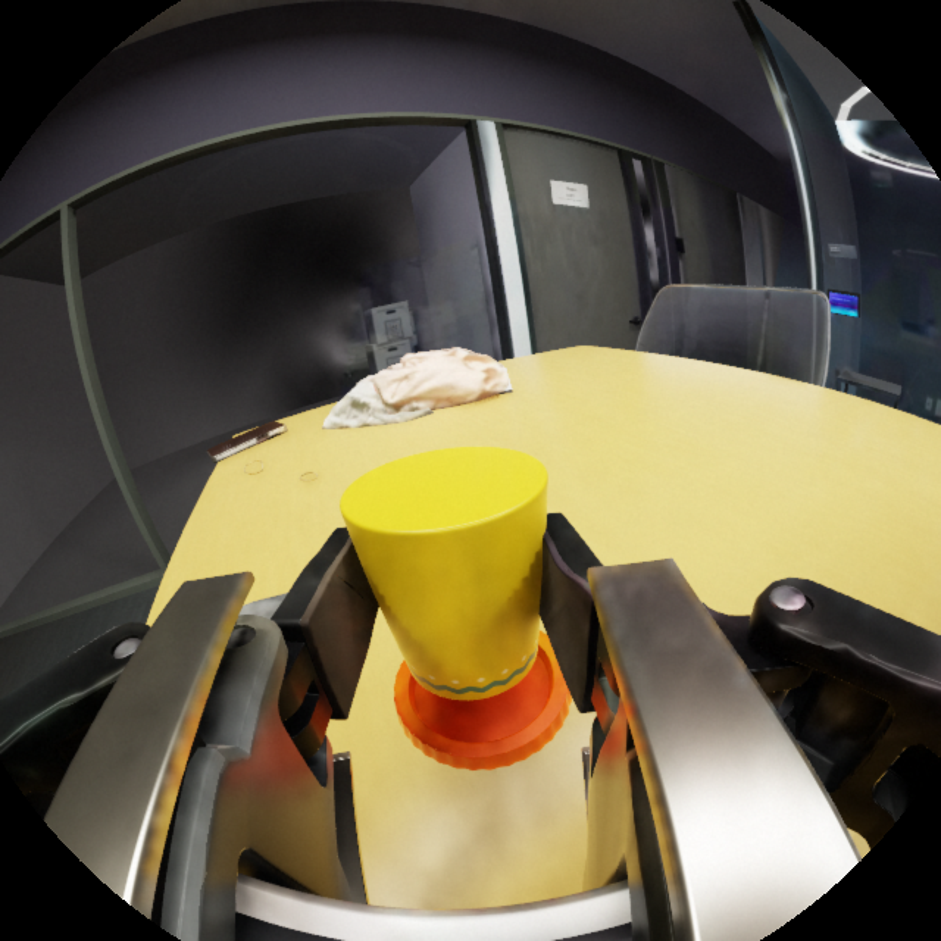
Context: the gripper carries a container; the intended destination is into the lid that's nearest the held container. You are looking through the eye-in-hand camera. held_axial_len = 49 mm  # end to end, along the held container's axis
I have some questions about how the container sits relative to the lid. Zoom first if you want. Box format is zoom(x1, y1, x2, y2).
zoom(240, 390, 660, 810)
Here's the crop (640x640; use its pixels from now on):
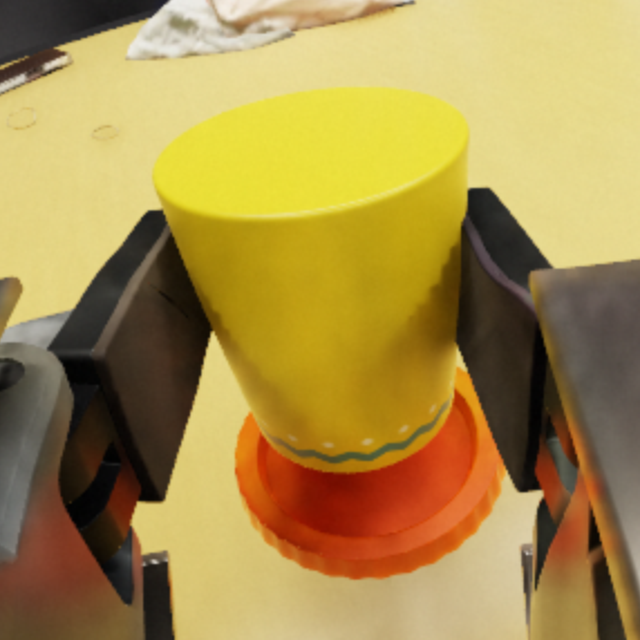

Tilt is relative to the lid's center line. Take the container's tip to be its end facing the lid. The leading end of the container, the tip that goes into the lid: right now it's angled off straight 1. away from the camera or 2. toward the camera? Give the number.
2

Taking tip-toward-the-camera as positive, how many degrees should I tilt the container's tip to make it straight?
-4 degrees

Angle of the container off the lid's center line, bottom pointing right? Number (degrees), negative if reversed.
-2

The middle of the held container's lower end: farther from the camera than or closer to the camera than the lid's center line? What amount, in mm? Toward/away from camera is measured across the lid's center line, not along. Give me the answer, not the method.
Farther, 5 mm

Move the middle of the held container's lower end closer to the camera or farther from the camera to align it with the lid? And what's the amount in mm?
Closer, 5 mm

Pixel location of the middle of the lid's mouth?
(365, 439)

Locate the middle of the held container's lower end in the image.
(353, 395)

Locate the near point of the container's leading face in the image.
(373, 472)

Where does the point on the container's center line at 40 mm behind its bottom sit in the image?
(317, 195)

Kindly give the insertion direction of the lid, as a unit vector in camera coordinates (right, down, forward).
[0.15, 0.90, 0.41]

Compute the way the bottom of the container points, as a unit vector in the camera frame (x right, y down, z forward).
[0.12, 0.93, 0.35]

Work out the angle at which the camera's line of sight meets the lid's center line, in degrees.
35°

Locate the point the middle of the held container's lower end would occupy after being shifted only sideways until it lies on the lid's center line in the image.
(358, 415)

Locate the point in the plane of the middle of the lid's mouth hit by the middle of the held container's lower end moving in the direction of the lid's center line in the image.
(359, 420)
